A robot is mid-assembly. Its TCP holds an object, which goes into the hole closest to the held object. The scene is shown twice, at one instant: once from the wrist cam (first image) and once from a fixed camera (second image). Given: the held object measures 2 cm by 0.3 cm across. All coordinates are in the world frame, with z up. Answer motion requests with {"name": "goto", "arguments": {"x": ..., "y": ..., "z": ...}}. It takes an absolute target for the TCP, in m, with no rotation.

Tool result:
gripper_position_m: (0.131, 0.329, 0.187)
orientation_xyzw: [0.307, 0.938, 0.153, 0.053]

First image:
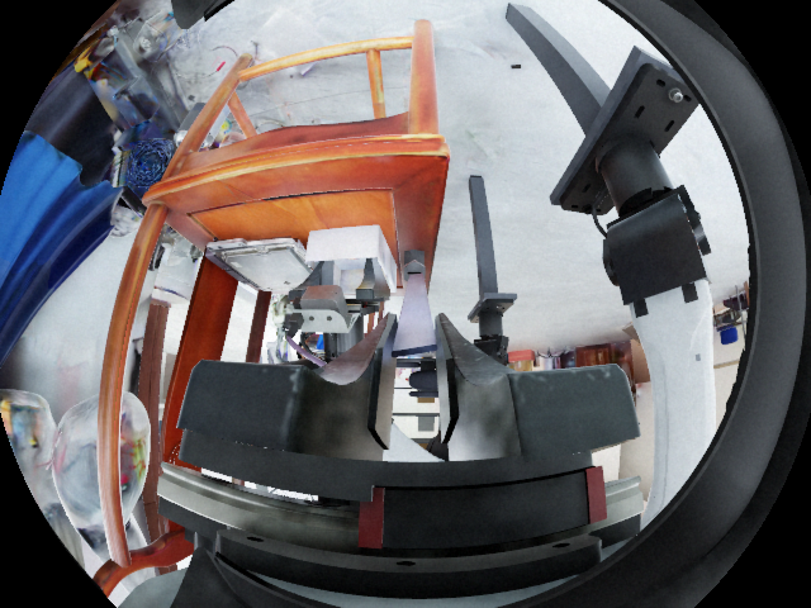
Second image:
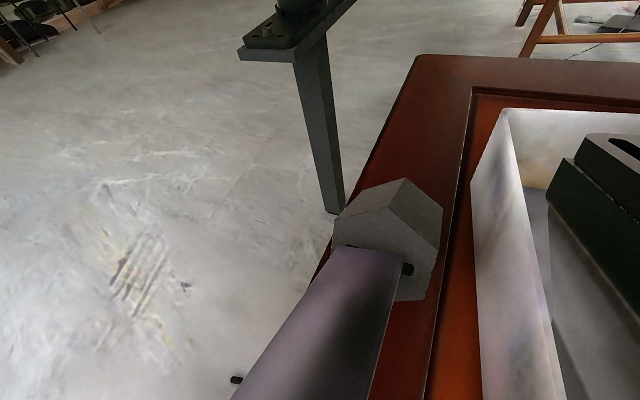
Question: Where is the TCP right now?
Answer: (0.131, 0.329, 0.187)
